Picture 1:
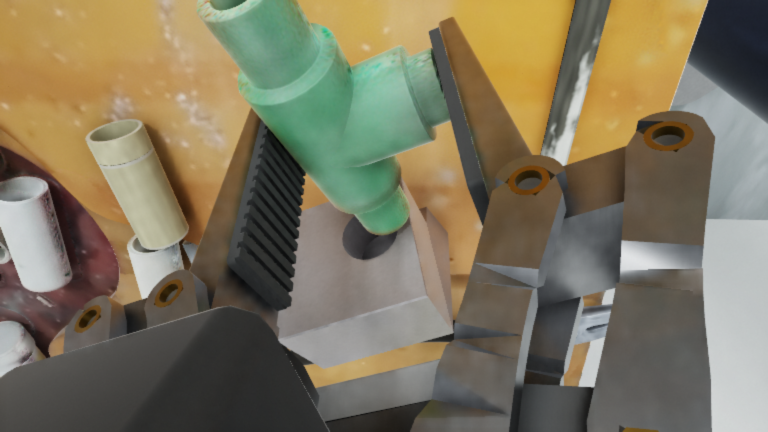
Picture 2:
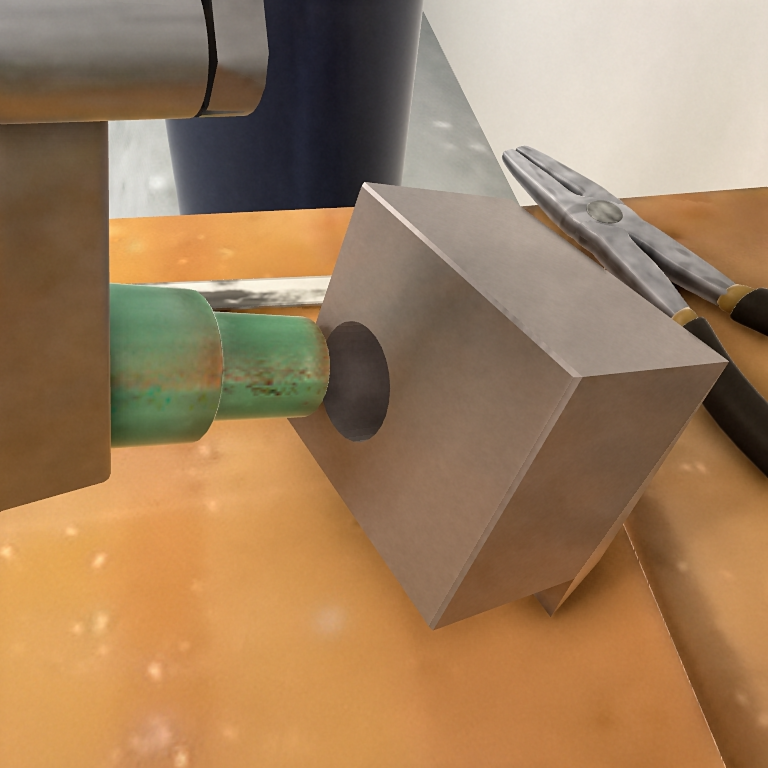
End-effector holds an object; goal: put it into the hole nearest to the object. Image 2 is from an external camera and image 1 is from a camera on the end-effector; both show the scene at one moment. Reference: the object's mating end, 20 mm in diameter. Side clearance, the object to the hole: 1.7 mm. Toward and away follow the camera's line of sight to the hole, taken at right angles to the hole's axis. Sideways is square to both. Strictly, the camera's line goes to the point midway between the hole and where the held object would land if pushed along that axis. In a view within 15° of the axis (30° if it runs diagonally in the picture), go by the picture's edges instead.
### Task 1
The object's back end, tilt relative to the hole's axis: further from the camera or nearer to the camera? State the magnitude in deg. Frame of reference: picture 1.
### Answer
nearer, 4°

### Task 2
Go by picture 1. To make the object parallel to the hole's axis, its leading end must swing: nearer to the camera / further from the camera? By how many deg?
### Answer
nearer, 4°

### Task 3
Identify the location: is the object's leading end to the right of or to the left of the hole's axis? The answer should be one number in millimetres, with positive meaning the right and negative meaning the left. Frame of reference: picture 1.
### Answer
9.7
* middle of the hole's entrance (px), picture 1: [369, 233]
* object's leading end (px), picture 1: [385, 212]
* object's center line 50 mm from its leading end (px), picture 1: [331, 134]
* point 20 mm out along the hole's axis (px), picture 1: [349, 206]
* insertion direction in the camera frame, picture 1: [0.34, 0.51, 0.79]
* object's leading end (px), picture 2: [303, 366]
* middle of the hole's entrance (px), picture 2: [352, 381]
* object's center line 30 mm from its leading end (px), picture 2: [157, 366]
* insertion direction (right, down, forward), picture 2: [0.79, -0.07, 0.61]
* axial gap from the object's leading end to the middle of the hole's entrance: 5.4 mm
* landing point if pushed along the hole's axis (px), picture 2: [325, 365]
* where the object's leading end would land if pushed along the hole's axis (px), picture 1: [390, 219]

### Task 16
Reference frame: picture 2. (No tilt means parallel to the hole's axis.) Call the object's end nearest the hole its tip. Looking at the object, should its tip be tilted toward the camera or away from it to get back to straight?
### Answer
toward

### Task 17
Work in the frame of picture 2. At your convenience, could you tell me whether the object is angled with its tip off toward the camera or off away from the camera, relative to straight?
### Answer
Away
